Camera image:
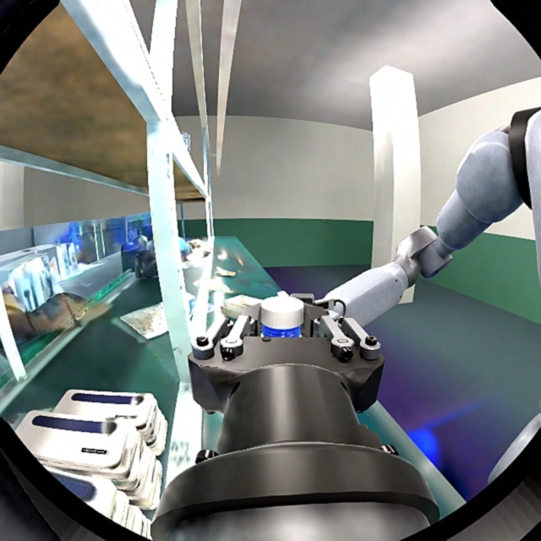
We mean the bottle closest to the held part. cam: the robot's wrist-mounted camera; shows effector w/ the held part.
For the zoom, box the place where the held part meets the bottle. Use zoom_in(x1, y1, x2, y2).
zoom_in(240, 270, 340, 370)
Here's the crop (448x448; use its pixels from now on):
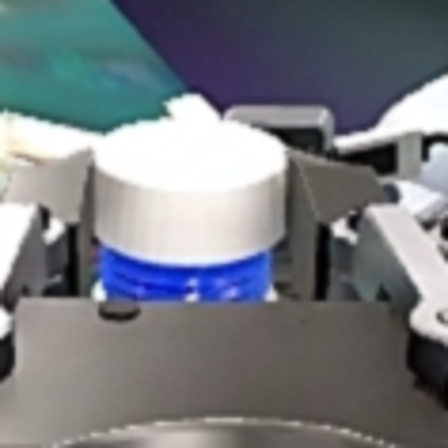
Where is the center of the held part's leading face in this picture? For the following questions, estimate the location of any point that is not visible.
(188, 224)
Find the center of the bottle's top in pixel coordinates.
(186, 235)
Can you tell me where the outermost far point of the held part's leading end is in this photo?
(188, 187)
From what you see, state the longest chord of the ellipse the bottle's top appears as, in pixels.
162 px
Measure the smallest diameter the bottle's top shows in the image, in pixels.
61 px
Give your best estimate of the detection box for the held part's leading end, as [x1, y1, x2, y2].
[89, 187, 286, 265]
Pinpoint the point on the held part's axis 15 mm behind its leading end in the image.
(189, 149)
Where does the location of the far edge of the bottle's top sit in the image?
(186, 206)
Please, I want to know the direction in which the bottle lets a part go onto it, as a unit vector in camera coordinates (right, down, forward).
[-0.01, 0.98, 0.20]
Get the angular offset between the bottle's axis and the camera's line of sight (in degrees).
68°
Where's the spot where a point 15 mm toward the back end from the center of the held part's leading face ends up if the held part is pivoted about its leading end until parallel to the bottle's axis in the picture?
(189, 148)
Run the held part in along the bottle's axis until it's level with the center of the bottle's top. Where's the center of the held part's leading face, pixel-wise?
(188, 231)
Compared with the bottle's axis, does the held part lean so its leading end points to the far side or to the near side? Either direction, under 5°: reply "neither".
neither
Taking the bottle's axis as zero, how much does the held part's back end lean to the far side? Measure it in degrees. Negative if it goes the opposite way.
-2
